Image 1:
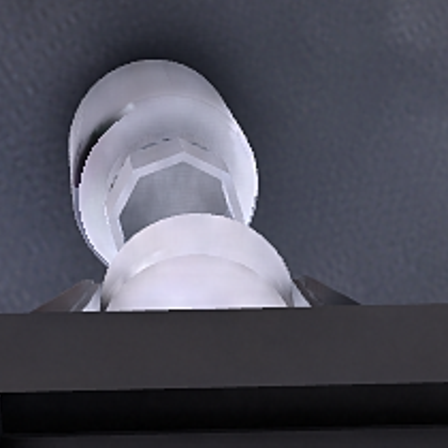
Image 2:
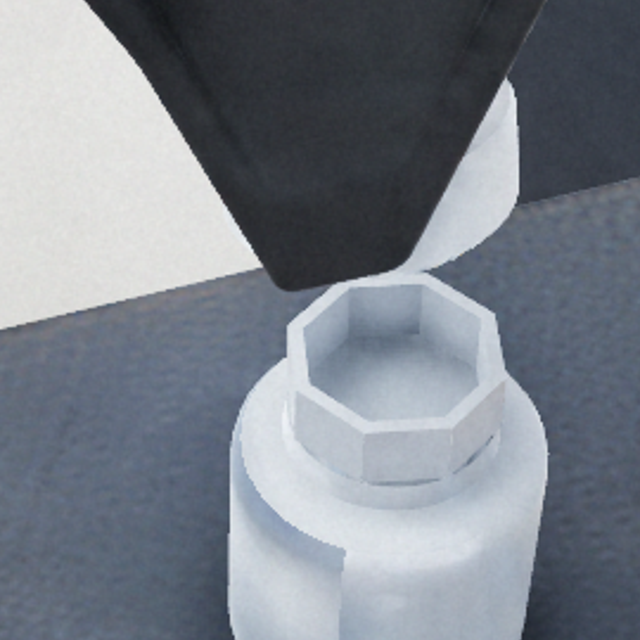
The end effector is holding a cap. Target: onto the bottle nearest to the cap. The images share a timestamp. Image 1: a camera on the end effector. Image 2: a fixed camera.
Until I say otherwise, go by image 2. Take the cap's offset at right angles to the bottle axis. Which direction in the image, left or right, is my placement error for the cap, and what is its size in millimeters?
Left, 3 mm
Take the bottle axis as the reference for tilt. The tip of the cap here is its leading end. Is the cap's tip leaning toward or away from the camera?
It's leaning toward the camera.
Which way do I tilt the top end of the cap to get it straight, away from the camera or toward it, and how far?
Toward the camera, 10 degrees
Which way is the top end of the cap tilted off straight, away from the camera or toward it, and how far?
Away from the camera, 10 degrees
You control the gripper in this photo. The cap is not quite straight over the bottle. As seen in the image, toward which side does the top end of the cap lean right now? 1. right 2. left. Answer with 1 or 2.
2
